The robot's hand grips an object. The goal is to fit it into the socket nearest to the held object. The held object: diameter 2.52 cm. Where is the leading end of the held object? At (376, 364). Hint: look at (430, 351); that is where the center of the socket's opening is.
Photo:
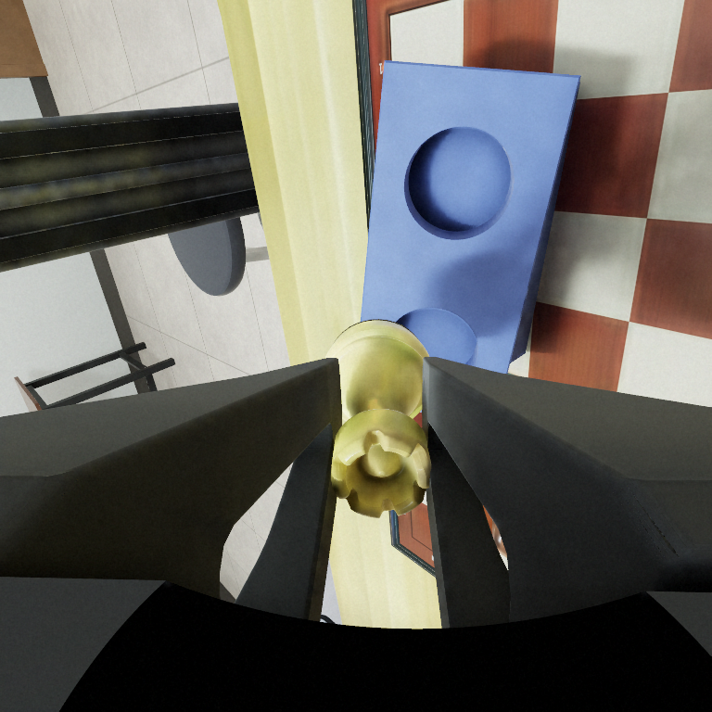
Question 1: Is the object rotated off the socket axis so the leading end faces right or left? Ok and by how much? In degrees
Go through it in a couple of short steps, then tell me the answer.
Leading end at (376, 364)
30 mm back along its center line: (380, 438)
If it were straight, that would be at (351, 436)
The difference has a component of 28.6 px right
At about 5.45 px/mm, that's 28.6 / 5.45 = 5.2 mm
Its tail end leans asin(5.2 / 30) = 10° that way, so its leading end points left
=> left, 10 degrees

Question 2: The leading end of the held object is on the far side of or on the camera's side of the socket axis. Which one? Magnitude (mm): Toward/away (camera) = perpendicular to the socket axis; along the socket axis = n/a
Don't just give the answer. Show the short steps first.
Leading end at (376, 364), socket at (430, 351)
Gap along the axis ≈ 35.9 mm
Pushed straight in, it lands at (395, 312)
Its miss has a component of 30.1 px towards the camera
Scale that way ≈ 3.04 px/mm
Offset = 30.1 / 3.04 = 9.9 mm
=> camera's side, 9.9 mm

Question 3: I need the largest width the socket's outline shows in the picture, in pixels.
94 px

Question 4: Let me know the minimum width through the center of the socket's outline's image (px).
84 px

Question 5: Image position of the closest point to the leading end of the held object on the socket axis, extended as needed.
(421, 412)
